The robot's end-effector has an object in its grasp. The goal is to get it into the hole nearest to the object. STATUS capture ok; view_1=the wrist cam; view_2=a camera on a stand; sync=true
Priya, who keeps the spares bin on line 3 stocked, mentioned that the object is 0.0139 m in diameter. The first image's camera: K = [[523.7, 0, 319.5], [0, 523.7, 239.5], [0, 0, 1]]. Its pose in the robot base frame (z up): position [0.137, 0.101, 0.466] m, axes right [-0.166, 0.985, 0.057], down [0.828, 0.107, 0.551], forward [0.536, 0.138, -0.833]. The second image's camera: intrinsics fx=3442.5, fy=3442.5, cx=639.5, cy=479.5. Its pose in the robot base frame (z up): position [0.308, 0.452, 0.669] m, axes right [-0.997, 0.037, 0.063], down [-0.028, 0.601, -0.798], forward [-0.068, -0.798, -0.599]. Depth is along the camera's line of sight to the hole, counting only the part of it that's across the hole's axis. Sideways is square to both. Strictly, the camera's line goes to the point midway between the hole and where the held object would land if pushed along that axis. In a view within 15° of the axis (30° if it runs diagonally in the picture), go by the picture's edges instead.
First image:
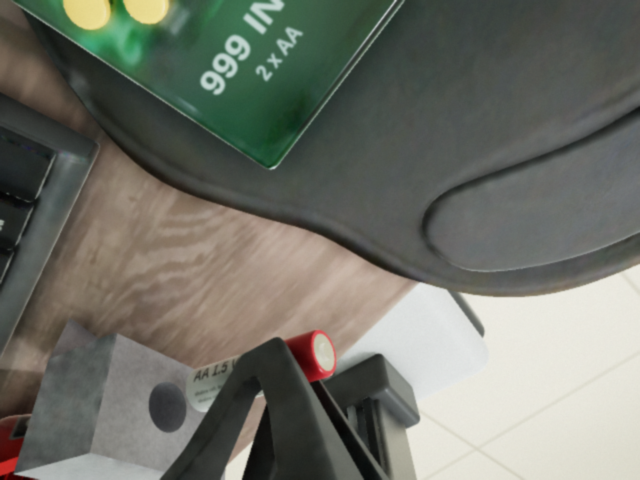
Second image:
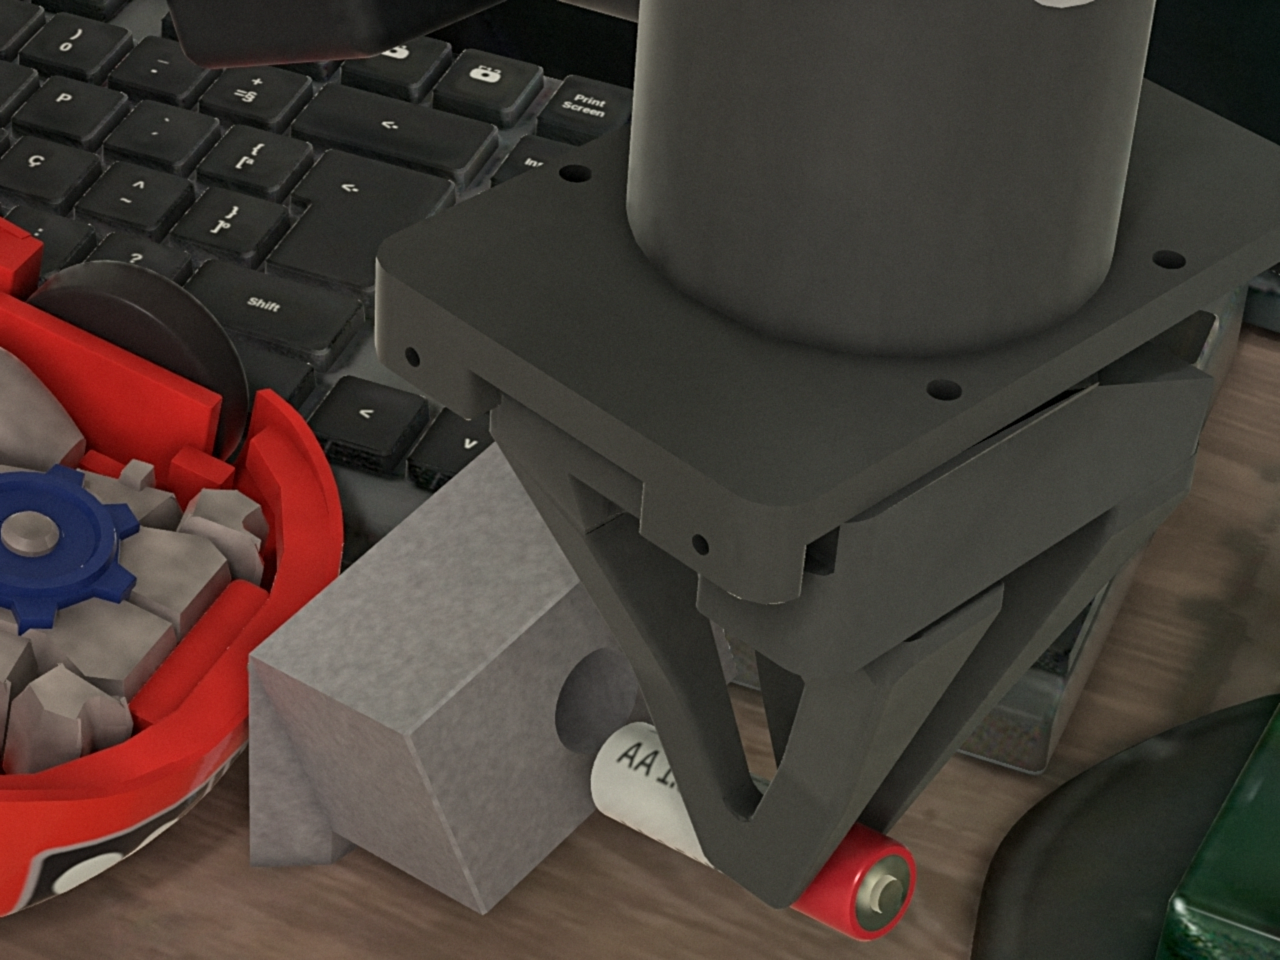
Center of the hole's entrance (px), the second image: (596, 700)
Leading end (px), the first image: (200, 390)
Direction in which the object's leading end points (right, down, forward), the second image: [-0.70, -0.28, 0.66]
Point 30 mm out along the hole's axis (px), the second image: (748, 773)
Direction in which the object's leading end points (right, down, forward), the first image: [-0.83, 0.35, 0.43]
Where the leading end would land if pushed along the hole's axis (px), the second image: (582, 747)
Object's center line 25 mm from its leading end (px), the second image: (752, 829)
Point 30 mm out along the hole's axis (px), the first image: (240, 385)
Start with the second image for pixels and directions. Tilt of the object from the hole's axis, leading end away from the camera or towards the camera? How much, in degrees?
0°
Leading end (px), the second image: (623, 767)
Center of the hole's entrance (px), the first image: (168, 406)
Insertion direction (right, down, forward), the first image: [-0.84, 0.35, 0.42]
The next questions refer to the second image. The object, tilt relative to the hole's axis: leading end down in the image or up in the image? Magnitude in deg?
1° down
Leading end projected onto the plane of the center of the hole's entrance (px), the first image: (181, 396)
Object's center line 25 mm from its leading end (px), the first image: (259, 372)
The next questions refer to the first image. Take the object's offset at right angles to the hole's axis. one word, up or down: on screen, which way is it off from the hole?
up
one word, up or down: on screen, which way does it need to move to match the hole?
down
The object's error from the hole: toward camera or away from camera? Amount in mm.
Away from camera, 6.7 mm.
